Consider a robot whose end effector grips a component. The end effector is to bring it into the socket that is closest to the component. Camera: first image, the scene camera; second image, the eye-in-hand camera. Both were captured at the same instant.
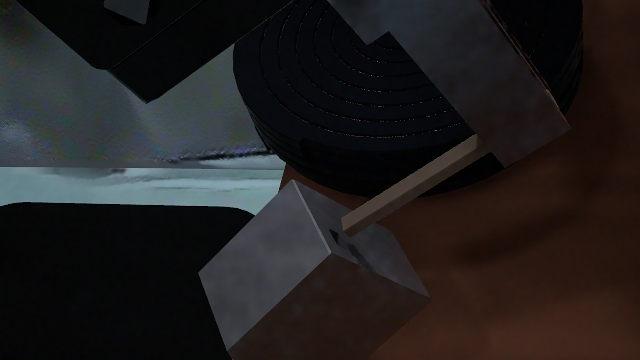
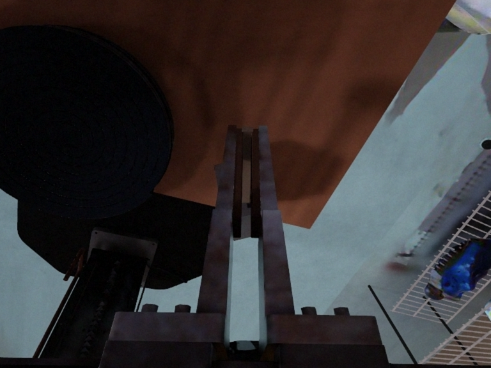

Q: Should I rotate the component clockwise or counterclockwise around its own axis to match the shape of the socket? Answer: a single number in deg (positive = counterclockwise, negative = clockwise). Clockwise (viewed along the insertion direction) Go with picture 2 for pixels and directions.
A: +13
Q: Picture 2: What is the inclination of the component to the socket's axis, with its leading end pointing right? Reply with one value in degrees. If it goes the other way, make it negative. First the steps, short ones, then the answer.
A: Leading end at (245, 200)
50 mm back along its center line: (247, 139)
If it were straight, that would be at (230, 150)
The difference has a component of 19.2 px right
At about 2.23 px/mm, that's 19.2 / 2.23 = 8.6 mm
Its rear end leans asin(8.6 / 50) = 10° that way, so its leading end points left
Final answer: -10
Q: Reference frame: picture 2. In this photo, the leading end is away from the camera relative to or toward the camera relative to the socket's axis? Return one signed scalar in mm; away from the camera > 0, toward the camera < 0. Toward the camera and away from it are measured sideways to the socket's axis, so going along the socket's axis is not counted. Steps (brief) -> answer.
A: Picture 2: leading end at (245, 200), socket at (251, 204)
Picture 1: leading end at (345, 227), socket at (337, 239)
Let g be the gap along the axis, d the offset away from picture 2's camera, and s the offset to the right in picture 2
s ≈ -2.7 mm
In picture 2 it looks 3.1 mm out along the axis: 0.44 g + 0.9 d + 0.02 s = 3.1
In picture 1 it looks 3.2 mm out along the axis: 0.95 g + 0.26 d - 0.2 s = 3.2
Solving: g = 2.1 mm, d = 2.5 mm
Final answer: +2.5
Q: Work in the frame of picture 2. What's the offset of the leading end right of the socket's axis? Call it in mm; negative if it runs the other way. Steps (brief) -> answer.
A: Leading end at (245, 200), socket at (251, 204)
Gap along the axis ≈ 2.2 mm
Pushed straight in, it lands at (246, 202)
Its miss has a component of 4.4 px left
Scale that way ≈ 1.66 px/mm
Offset = 4.4 / 1.66 = 2.7 mm
Final answer: -2.7
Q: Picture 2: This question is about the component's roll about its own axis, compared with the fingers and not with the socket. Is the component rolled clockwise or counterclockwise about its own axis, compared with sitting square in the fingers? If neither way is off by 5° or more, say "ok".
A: ok
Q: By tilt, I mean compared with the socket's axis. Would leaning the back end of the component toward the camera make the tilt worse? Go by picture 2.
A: No
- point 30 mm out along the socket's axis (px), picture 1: (429, 152)
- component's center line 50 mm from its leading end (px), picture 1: (527, 114)
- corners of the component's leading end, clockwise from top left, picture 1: (340, 217), (348, 224), (350, 238), (343, 231)
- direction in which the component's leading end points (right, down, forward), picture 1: [-0.79, 0.51, 0.34]
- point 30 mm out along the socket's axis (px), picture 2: (244, 179)
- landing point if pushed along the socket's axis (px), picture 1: (339, 234)
